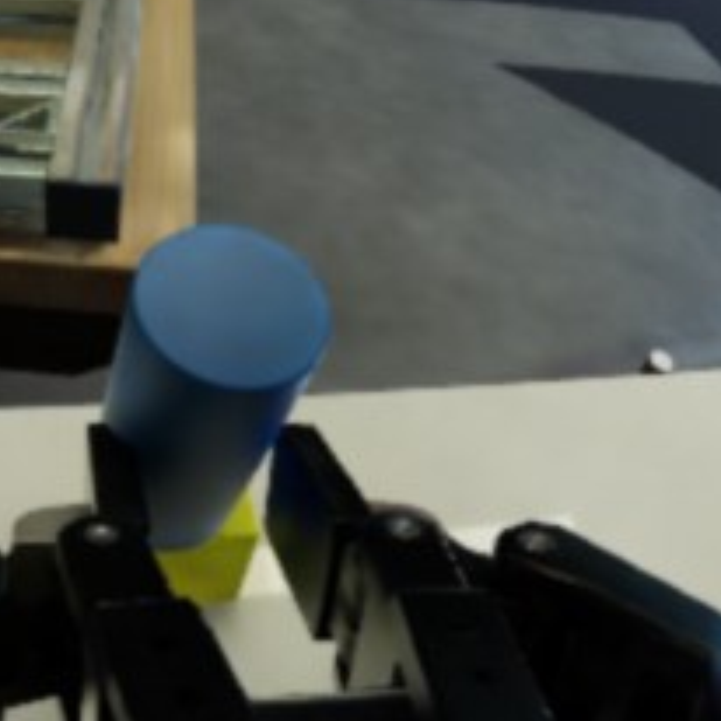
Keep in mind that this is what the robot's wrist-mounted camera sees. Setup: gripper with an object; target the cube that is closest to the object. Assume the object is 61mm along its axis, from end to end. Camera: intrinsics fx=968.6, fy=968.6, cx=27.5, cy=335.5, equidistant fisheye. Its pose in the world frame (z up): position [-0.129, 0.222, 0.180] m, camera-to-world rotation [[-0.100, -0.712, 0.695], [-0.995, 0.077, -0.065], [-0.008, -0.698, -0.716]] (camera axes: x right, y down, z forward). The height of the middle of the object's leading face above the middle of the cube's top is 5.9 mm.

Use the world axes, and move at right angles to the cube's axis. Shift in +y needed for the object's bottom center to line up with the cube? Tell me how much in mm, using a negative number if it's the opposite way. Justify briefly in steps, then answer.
Move right ≈ 3.6 mm, along [-0.34, -0.94, 0.00]
Move away from the camera ≈ 4.3 mm, along [0.94, -0.34, 0.00]
y: 3.6 × -0.94 + 4.3 × -0.34 = -4.8 mm
=> -4.8

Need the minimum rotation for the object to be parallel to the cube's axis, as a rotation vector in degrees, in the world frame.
[-3, 11, 0]

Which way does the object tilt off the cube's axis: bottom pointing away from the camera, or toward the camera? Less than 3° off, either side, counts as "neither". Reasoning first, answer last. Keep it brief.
If it were straight, the object would be seen about 36° from end-on
It's seen about 27° from end-on
Its top leans 36 - 27 = 9° toward the camera, so its bottom points away from the camera
=> Away

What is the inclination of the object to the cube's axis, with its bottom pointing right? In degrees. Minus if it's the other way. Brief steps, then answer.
Bottom at (162, 482)
50 mm back along its center line: (221, 344)
If it were straight, that would be at (192, 298)
The difference has a component of 36.1 px right
At about 6.36 px/mm, that's 36.1 / 6.36 = 5.7 mm
Its top leans asin(5.7 / 50) = 7° that way, so its bottom points left
=> -7

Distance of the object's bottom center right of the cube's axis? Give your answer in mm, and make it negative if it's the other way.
-3.6

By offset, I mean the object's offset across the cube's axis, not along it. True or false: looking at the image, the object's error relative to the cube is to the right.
False

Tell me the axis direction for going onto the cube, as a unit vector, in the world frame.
[0.00, 0.00, -1.00]

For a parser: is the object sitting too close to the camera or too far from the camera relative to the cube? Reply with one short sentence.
It is too close to the camera.

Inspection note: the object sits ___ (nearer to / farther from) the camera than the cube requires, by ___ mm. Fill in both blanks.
Nearer to, 4.3 mm
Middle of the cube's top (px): (180, 485)
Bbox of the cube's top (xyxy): [102, 425, 263, 551]
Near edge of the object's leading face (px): (147, 551)
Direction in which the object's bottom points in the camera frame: [-0.06, 0.55, 0.83]
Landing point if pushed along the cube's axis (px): (159, 499)
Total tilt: 11°
